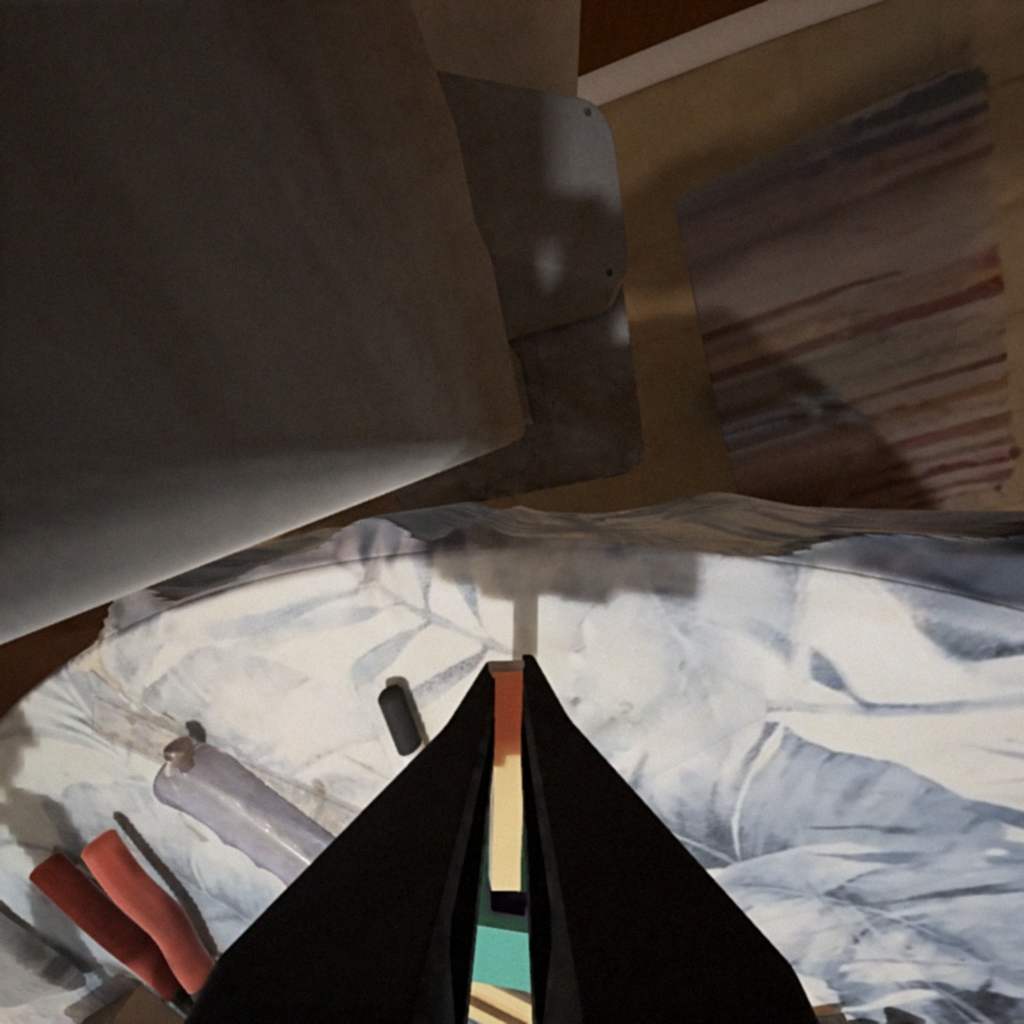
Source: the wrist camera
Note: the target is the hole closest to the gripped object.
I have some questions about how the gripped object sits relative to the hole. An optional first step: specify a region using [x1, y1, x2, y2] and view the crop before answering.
[400, 770, 610, 980]
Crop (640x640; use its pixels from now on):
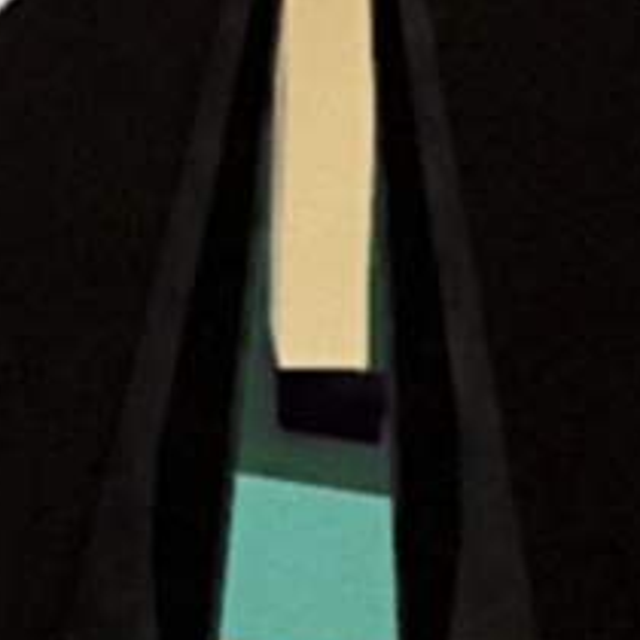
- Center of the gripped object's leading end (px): (317, 346)
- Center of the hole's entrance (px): (325, 400)
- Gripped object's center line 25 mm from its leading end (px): (318, 205)
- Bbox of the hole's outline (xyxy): [274, 356, 384, 444]
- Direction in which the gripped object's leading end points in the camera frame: [-0.01, 0.94, 0.33]
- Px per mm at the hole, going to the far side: 10.9
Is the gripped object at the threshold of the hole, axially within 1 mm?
No
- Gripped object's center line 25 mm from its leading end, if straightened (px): (316, 182)
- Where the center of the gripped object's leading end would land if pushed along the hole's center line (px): (318, 432)
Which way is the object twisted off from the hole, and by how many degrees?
Counterclockwise, 6°
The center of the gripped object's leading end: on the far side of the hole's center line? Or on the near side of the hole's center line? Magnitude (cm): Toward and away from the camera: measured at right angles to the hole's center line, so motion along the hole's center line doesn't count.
Near side, 0.29 cm
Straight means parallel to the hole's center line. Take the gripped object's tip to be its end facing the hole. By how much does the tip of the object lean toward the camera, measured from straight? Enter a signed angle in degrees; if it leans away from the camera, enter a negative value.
-5°
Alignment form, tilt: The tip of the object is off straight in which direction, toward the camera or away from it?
The tip is off straight by 5° away from the camera.
